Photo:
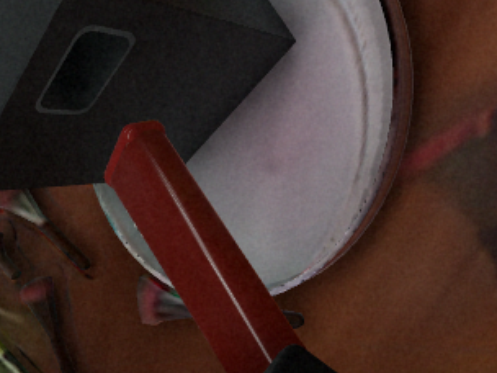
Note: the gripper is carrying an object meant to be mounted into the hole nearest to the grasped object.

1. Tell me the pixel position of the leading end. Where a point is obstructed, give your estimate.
(128, 146)

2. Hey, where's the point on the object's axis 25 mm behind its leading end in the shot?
(187, 239)

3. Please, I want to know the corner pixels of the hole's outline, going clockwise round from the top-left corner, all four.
(83, 28), (134, 38), (86, 111), (36, 108)

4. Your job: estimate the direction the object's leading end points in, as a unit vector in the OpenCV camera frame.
[-0.52, -0.83, 0.20]

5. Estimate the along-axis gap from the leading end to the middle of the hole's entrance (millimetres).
19.1

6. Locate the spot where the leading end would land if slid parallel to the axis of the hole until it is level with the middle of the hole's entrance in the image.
(85, 76)

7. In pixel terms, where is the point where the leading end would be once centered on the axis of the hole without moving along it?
(127, 144)

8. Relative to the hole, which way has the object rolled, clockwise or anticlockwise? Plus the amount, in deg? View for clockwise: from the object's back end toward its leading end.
14.2 degrees anticlockwise

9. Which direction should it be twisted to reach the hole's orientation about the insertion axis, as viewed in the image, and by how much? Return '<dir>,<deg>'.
clockwise,14.2

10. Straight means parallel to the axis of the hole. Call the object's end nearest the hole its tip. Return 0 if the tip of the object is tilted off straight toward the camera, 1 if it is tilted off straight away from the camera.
1
